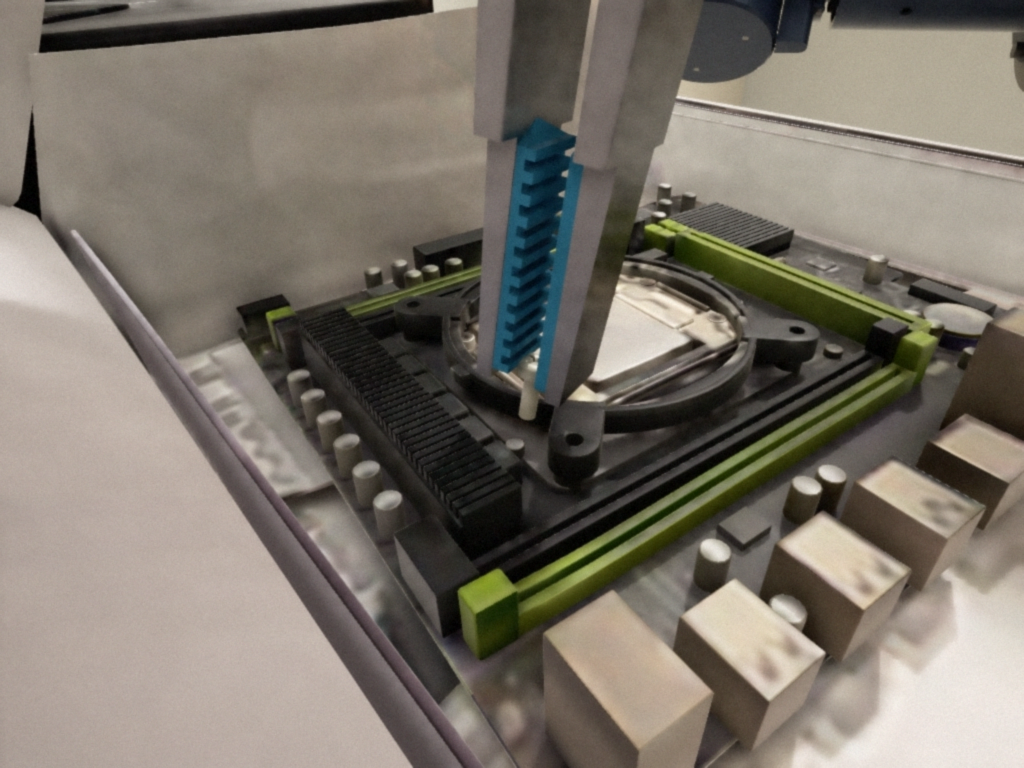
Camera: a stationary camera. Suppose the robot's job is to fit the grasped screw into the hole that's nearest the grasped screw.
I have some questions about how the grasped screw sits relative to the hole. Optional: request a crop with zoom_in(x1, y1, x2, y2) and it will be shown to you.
zoom_in(460, 330, 650, 520)
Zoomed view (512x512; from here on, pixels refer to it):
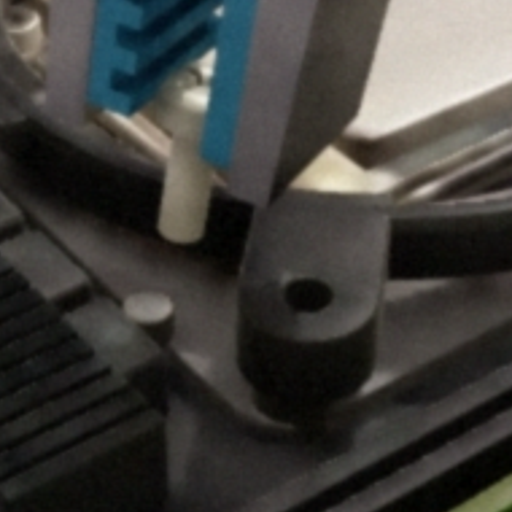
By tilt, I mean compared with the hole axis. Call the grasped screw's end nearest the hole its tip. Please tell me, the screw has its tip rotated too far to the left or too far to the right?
Too far to the left.
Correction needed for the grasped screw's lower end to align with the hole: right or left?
Right
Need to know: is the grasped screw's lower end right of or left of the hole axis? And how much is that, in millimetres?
Left, 10.7 mm
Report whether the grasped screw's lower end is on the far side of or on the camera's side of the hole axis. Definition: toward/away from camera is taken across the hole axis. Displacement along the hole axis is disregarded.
Far side
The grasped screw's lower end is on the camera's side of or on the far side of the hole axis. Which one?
Far side
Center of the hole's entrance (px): (307,293)
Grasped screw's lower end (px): (180,232)
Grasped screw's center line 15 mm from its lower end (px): (205,83)
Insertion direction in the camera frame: [0.03, 0.82, 0.58]
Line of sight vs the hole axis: 50 degrees
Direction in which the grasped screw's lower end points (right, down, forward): [-0.12, 0.83, 0.55]
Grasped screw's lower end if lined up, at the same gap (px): (308,276)
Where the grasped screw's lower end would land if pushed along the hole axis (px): (180,250)
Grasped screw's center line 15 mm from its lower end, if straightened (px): (176,85)
